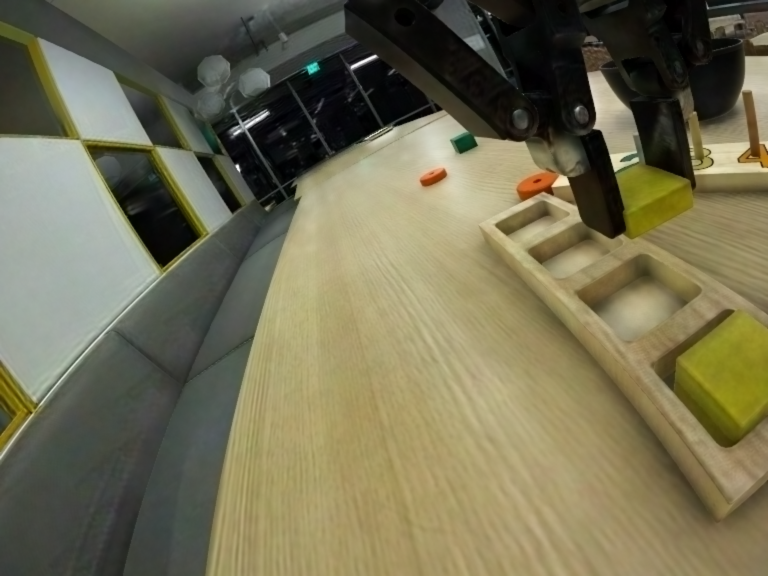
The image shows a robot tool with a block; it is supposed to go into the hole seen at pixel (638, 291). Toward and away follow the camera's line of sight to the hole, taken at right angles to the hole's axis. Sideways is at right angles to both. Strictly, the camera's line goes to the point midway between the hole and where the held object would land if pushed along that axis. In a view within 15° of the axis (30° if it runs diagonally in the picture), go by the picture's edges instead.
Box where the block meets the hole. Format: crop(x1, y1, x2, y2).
crop(480, 110, 760, 390)
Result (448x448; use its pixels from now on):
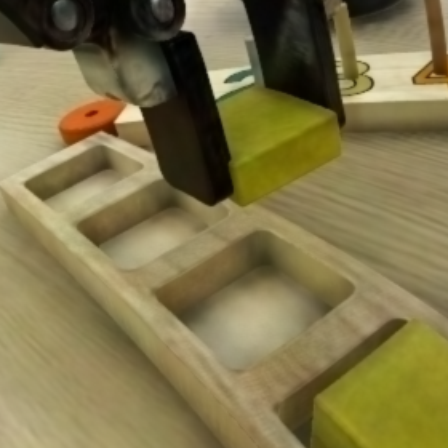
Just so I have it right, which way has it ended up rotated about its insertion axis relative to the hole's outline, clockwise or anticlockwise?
Clockwise
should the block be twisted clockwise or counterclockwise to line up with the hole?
counterclockwise
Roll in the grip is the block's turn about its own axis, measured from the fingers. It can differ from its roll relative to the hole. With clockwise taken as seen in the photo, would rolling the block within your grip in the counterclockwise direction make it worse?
No
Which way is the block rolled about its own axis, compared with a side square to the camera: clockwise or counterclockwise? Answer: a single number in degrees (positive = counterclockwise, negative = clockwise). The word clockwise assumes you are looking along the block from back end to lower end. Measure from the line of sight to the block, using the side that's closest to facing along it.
31.0
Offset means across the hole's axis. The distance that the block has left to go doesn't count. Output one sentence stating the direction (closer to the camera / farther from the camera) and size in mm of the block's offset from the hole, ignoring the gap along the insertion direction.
The block is 16.0 mm farther from the camera.
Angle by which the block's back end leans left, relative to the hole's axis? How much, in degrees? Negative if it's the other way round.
0.7
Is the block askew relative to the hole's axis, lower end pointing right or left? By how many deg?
0.7° right
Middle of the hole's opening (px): (252, 290)
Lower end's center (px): (257, 160)
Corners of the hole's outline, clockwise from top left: (149, 292), (262, 225), (361, 287), (235, 375)
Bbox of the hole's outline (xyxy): [149, 225, 361, 375]
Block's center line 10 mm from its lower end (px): (248, 121)
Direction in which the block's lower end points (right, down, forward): [0.48, 0.78, 0.40]
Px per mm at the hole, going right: 3.9
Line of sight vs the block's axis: 63.2°
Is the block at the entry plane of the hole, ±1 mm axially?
No
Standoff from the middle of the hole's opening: 25.3 mm
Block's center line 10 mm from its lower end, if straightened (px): (249, 121)
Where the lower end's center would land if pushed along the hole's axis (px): (270, 248)
